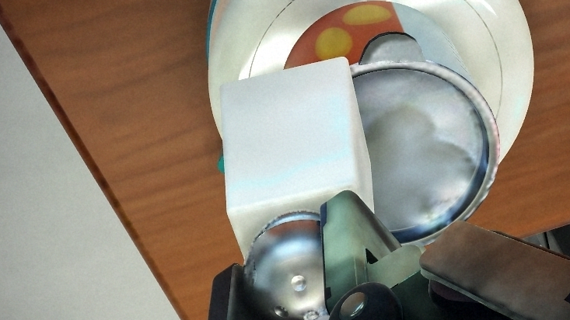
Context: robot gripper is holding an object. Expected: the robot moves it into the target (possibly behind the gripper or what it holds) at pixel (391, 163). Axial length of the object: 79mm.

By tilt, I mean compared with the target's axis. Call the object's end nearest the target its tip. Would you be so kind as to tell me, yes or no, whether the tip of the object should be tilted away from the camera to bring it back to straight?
Yes

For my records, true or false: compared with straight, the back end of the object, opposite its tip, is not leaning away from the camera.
False

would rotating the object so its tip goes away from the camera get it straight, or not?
yes

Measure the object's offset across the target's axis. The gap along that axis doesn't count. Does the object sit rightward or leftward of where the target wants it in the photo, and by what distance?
Leftward, 24.6 mm

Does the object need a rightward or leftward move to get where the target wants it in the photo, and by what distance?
Rightward, 24.6 mm

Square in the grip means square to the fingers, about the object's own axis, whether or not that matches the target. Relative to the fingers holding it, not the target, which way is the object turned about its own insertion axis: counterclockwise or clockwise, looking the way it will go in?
Clockwise

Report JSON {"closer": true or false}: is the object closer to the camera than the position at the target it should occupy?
{"closer": true}

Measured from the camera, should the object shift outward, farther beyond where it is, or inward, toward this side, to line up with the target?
Outward
